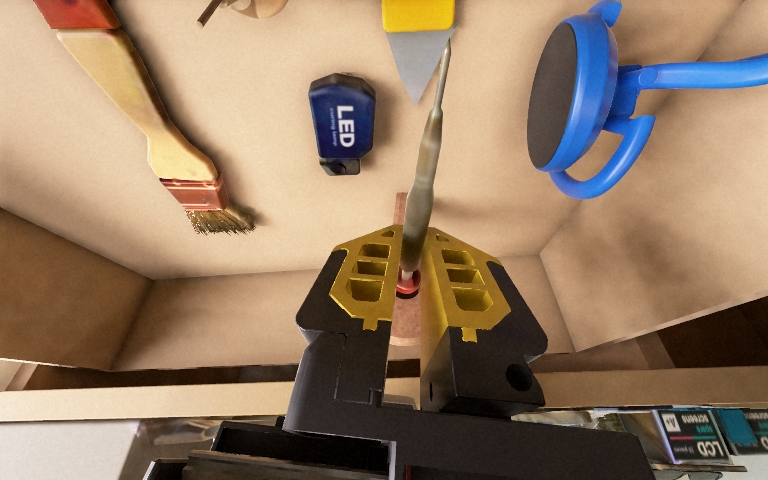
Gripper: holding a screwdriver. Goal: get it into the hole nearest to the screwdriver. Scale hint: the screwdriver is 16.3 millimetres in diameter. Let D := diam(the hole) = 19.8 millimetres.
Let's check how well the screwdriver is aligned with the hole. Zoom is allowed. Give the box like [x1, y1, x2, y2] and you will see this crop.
[340, 230, 440, 330]
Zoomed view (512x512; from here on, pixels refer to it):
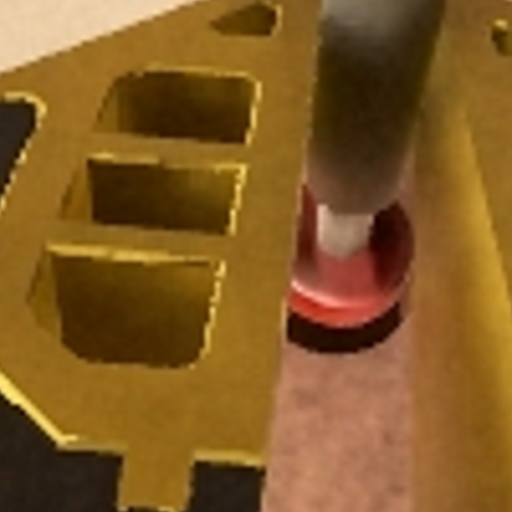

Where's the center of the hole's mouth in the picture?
[332, 273]

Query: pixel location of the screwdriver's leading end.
[337, 261]

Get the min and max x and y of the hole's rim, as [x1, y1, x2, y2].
[248, 198, 416, 354]

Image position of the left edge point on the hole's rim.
[249, 255]

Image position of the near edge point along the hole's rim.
[316, 353]

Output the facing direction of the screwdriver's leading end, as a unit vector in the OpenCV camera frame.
[-0.01, 0.57, 0.82]

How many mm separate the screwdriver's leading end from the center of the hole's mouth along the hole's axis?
4.5 mm

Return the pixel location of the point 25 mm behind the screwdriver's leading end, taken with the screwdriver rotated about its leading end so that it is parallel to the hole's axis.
[357, 161]

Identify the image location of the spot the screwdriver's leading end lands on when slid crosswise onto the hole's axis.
[335, 258]

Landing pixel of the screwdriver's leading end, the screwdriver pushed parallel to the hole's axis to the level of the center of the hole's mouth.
[334, 276]

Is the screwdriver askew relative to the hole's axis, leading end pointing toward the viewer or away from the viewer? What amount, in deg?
3 degrees toward

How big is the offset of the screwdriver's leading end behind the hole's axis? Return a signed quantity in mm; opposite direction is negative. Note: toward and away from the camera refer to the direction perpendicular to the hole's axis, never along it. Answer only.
-0.3
